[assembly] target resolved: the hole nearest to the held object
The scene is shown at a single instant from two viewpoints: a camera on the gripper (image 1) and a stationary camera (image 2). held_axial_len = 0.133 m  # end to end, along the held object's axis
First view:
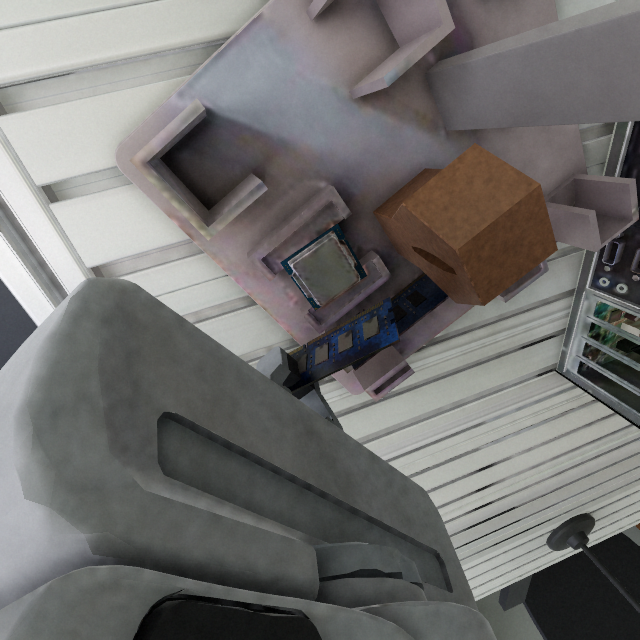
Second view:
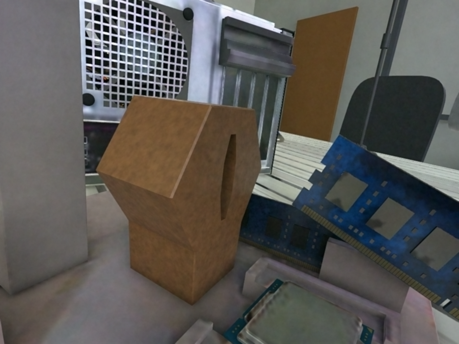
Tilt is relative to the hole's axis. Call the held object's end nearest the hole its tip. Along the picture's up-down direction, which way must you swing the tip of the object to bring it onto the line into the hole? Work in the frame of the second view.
Downward
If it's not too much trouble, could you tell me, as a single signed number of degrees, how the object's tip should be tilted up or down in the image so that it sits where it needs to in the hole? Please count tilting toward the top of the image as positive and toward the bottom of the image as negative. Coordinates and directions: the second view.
-19.4°
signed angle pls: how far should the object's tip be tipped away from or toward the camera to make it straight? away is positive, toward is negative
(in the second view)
+9.9°
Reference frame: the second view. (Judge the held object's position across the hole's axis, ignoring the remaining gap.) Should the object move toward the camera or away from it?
toward
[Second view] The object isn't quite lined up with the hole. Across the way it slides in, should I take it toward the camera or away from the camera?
toward
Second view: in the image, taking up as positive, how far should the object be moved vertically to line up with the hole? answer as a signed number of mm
-10.8 mm
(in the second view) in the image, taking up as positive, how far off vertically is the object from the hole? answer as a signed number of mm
+10.8 mm
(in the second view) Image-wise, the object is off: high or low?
High
